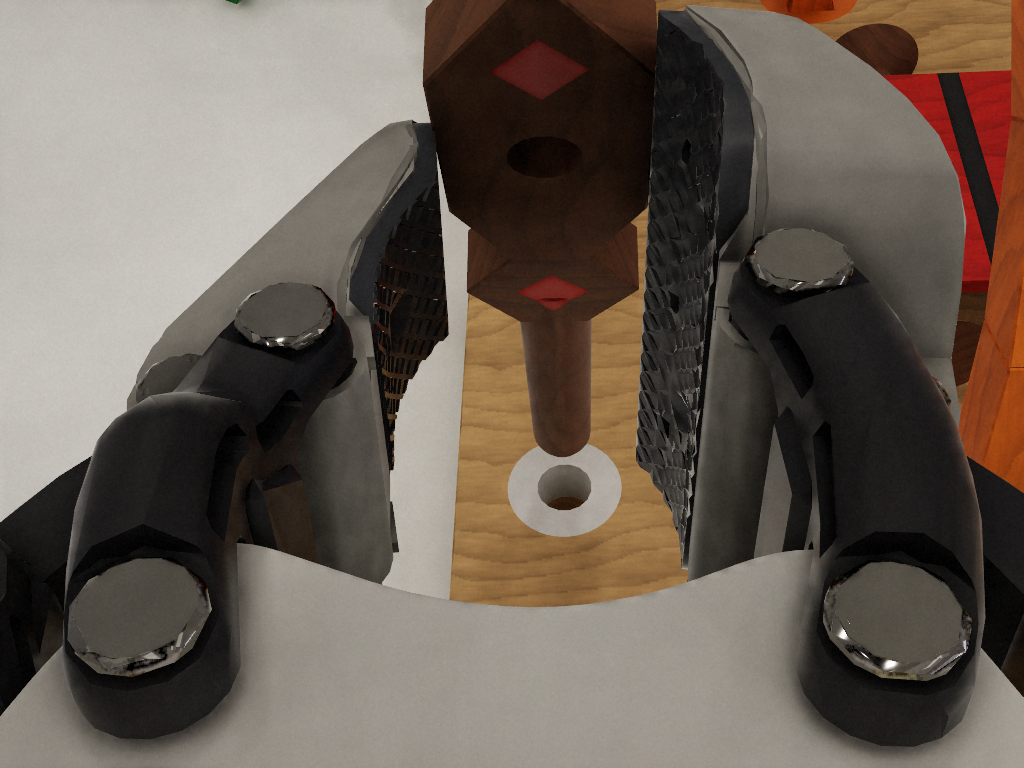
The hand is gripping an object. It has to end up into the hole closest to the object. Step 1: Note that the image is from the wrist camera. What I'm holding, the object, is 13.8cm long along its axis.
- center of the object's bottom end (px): (562, 436)
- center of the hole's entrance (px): (564, 487)
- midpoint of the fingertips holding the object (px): (546, 155)
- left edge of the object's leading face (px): (538, 438)
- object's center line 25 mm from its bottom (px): (559, 389)
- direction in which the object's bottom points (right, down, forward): [0.06, 0.37, 0.93]
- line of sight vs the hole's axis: 32°
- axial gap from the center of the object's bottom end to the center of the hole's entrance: 22.9 mm
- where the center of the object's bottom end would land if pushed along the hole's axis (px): (566, 498)
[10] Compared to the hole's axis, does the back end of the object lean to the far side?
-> no
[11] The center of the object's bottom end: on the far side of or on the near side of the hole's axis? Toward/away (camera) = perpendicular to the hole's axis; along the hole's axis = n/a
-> near side
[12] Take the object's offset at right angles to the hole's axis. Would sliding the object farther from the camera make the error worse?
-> No
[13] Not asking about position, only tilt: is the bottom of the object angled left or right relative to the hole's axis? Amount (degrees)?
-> 0°
